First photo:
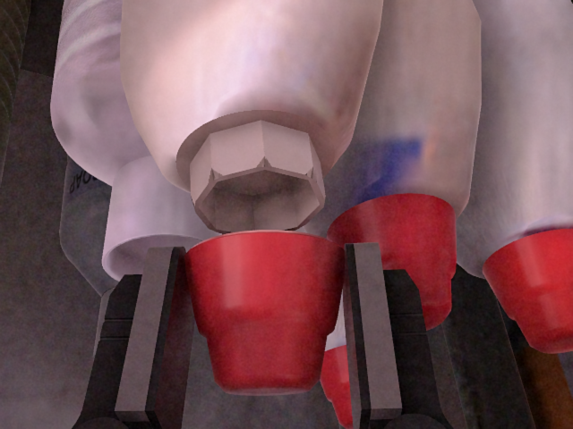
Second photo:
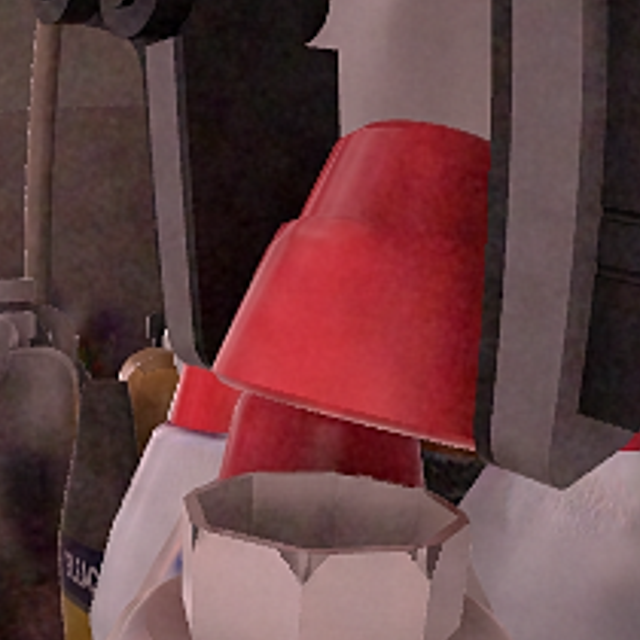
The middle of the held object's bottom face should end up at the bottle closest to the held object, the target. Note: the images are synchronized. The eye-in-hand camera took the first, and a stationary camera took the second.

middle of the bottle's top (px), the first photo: (260, 205)
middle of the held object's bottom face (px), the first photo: (265, 256)
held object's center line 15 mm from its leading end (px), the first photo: (266, 325)
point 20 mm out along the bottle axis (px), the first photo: (268, 291)
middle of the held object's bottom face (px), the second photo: (380, 414)
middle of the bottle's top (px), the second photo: (324, 504)
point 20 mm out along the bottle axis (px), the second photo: (335, 294)
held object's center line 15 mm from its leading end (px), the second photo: (414, 271)
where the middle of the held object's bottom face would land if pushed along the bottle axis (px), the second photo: (374, 492)
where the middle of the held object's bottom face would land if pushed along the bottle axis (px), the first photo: (262, 224)
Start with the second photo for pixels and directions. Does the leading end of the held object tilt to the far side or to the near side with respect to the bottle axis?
near side
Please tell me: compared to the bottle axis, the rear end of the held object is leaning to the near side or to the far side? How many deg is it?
5 degrees to the far side
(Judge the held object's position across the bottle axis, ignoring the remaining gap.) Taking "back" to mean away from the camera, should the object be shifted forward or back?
forward
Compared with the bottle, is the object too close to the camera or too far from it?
Too far
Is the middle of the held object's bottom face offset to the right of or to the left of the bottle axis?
right
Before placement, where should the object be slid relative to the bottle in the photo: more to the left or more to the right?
It should be slid more to the left.
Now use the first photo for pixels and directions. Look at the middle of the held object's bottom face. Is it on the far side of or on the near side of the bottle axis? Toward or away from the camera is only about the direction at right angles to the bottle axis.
far side
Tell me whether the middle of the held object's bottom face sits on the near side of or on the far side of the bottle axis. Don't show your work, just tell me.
far side
